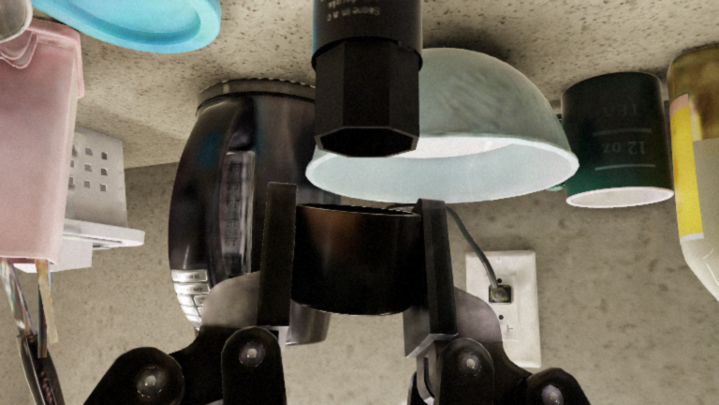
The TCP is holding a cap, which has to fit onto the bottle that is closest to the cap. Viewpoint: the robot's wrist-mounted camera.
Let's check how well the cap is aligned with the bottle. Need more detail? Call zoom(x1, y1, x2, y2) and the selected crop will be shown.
zoom(170, 70, 460, 360)
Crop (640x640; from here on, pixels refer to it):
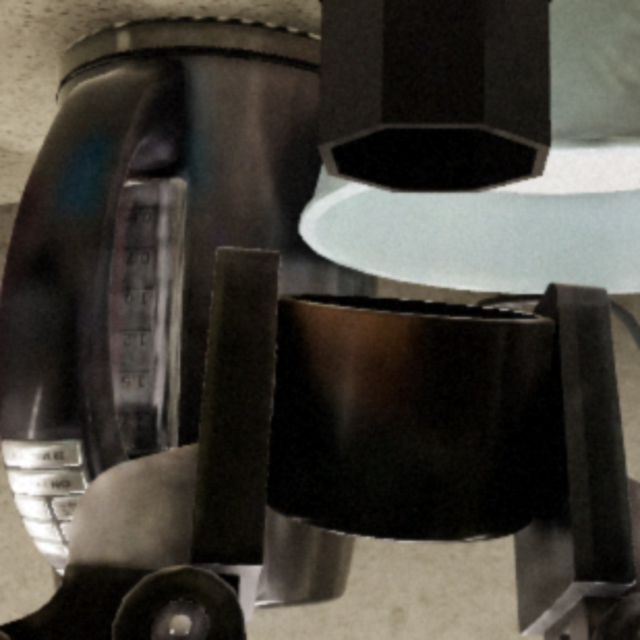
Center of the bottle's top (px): (433, 162)
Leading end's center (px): (414, 304)
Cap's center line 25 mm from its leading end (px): (394, 509)
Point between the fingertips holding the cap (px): (401, 302)
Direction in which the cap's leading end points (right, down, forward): [0.10, -0.99, -0.05]
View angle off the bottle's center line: 72°
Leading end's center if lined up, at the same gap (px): (432, 295)
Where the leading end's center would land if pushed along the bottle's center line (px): (416, 175)
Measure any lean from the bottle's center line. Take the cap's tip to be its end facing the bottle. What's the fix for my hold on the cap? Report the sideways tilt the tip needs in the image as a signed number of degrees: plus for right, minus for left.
-5°
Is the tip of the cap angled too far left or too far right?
Too far right
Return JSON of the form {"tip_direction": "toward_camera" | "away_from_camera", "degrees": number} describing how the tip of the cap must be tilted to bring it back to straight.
{"tip_direction": "away_from_camera", "degrees": 14}
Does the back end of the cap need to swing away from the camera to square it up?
No
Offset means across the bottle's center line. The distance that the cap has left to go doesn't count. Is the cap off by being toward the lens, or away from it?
Away from the lens, 5.7 mm.
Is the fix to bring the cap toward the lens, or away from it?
Toward the lens, 5.7 mm.
